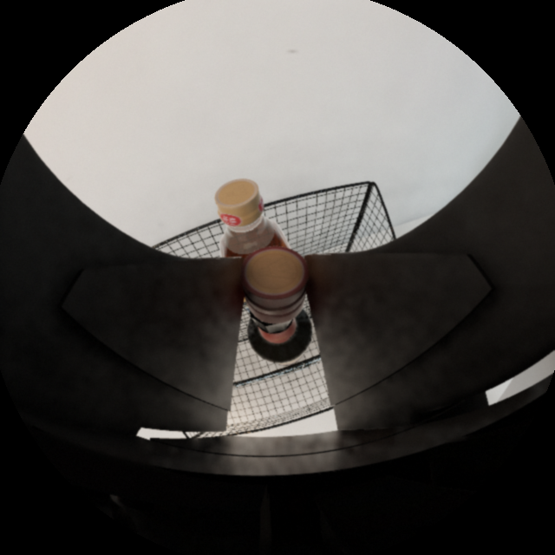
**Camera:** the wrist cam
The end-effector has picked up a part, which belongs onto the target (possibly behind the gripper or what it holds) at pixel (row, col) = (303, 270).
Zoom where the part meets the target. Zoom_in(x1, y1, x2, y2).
zoom_in(240, 230, 350, 340)
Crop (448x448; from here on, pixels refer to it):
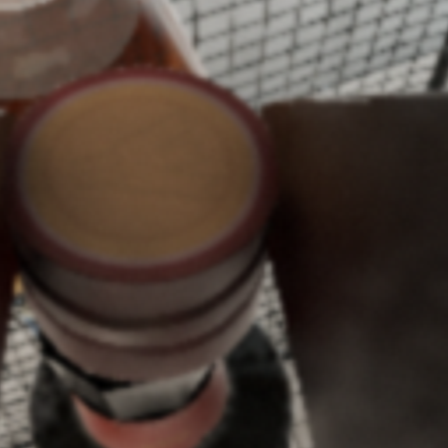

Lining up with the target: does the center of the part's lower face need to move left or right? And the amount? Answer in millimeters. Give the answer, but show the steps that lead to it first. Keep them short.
Leading end at (144, 280), target at (122, 299)
Gap along the axis ≈ 5.3 mm
Pushed straight on, it lands at (147, 293)
Its miss has a component of 25.6 px right
Scale that way ≈ 7.13 px/mm
Offset = 25.6 / 7.13 = 3.6 mm
So: 3.6 mm left

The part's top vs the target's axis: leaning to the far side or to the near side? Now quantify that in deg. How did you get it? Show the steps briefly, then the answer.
If it were straight, the part would be seen about 21° from end-on
It's seen about 32° from end-on
Its top leans 32 - 21 = 11° to the far side, so its leading end points to the near side
So: 11° to the far side

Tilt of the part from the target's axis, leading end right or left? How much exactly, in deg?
6° left
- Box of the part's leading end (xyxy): [28, 188, 261, 386]
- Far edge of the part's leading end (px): (114, 191)
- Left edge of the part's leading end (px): (28, 306)
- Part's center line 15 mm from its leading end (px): (140, 213)
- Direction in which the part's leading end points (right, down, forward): [0.02, 0.62, 0.78]
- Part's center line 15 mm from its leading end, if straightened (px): (133, 236)
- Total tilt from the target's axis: 12°
